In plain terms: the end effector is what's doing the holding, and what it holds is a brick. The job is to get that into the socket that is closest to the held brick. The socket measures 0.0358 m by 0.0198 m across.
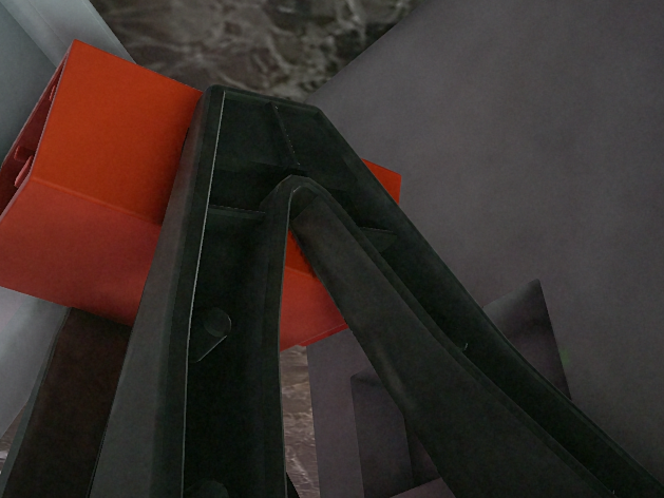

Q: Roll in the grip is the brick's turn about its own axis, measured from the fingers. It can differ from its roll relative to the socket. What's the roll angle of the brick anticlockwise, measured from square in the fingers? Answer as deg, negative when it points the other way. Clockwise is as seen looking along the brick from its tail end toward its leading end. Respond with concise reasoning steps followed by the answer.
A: Across its leading end, its midline runs from (349, 329) to (359, 250)
Square in the fingers, that would run from (354, 326) to (353, 254)
So it's rolled about 14° clockwise
So: -14
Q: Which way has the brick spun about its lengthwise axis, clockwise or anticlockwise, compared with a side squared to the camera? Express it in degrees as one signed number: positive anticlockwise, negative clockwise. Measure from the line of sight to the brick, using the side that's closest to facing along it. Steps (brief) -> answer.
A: Across its leading end, its midline runs from (349, 329) to (359, 250)
Square to the camera, that would run from (340, 330) to (368, 248)
So it's rolled about 25° anticlockwise
So: 25
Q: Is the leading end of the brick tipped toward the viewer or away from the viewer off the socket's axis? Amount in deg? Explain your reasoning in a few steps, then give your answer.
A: If it were straight, the brick would be seen about 50° from end-on
It's seen about 63° from end-on
Its tail end leans 63 - 50 = 13° away from the viewer, so its leading end points toward the viewer
So: 13° toward
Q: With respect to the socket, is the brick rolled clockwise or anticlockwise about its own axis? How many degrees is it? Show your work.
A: Across its leading end, its midline runs from (349, 329) to (359, 250)
Matched to the socket, that would run from (354, 326) to (353, 254)
So it's rolled about 14° clockwise
So: 14° clockwise
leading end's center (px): (354, 289)
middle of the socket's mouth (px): (448, 396)
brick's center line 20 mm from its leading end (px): (208, 237)
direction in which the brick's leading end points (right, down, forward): [0.87, 0.34, 0.35]
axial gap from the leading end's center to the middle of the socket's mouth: 21.6 mm
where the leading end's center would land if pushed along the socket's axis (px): (468, 332)
